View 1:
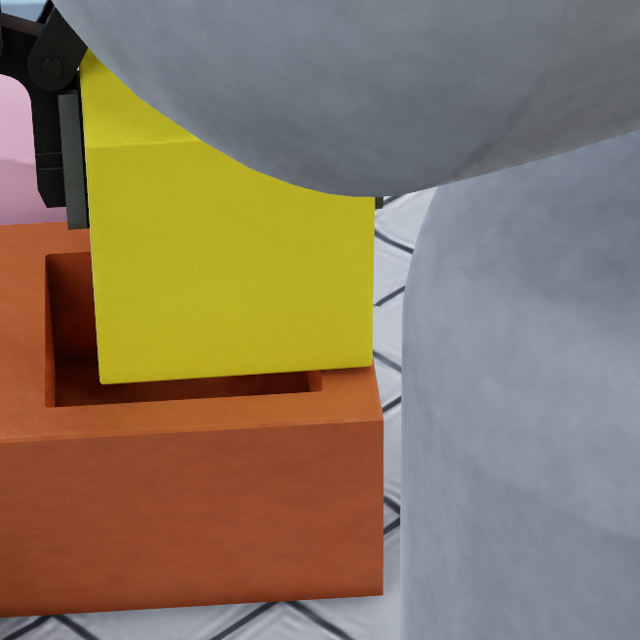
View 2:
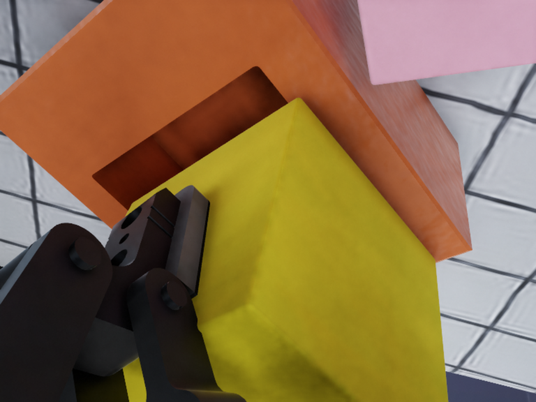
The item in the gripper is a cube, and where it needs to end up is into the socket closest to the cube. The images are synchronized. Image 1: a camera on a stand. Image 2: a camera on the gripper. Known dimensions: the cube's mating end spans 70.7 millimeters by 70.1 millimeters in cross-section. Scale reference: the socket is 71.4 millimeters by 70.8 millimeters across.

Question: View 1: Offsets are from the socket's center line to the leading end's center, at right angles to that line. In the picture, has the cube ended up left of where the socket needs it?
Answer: No

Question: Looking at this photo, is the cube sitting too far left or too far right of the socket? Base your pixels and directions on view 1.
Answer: It's sitting too far right.

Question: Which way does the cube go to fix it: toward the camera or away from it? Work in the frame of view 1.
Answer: Toward the camera, 6.2 mm.

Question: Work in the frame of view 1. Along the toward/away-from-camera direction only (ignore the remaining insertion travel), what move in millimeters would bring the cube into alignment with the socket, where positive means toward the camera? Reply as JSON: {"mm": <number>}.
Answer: {"mm": 6.2}
